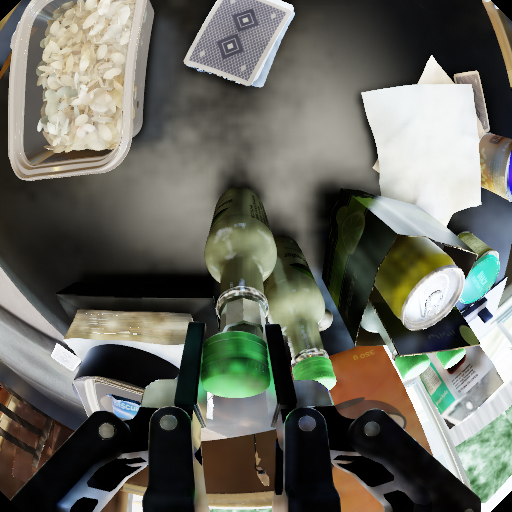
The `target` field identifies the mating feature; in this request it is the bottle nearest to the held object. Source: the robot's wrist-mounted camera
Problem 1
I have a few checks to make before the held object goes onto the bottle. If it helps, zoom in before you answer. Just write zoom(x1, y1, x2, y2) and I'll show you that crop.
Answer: zoom(160, 280, 290, 410)
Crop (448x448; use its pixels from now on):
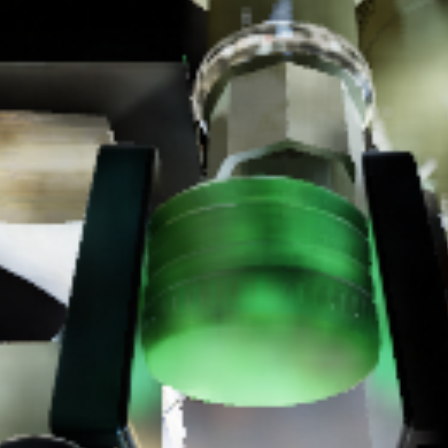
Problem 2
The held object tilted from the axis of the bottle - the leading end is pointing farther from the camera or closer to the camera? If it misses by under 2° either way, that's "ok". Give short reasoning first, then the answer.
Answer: If it were straight, the held object would be seen about 53° from end-on
It's seen about 58° from end-on
Its back end leans 58 - 53 = 5° farther from the camera, so its leading end points closer to the camera
Answer: Closer
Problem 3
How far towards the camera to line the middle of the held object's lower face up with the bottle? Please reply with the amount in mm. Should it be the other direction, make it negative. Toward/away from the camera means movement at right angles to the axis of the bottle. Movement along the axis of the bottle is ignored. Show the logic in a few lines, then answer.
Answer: Leading end at (258, 232), bottle at (289, 195)
Gap along the axis ≈ 9.4 mm
Pushed straight on, it lands at (257, 171)
Its miss has a component of 24.3 px closer to the camera
Scale that way ≈ 5.19 px/mm
Offset = 24.3 / 5.19 = 4.7 mm
Answer: -4.7
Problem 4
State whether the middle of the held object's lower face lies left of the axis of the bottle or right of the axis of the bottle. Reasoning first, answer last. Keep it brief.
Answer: Leading end at (258, 232), bottle at (289, 195)
Gap along the axis ≈ 9.4 mm
Pushed straight on, it lands at (257, 171)
Its miss has a component of 30.6 px left
Scale that way ≈ 8.11 px/mm
Offset = 30.6 / 8.11 = 3.8 mm
Answer: Left
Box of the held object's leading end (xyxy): [145, 167, 370, 284]
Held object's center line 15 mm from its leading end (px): (259, 351)
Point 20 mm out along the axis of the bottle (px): (295, 331)
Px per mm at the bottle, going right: 8.0
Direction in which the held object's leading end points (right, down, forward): [-0.06, -0.59, 0.81]
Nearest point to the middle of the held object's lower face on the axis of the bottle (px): (291, 255)
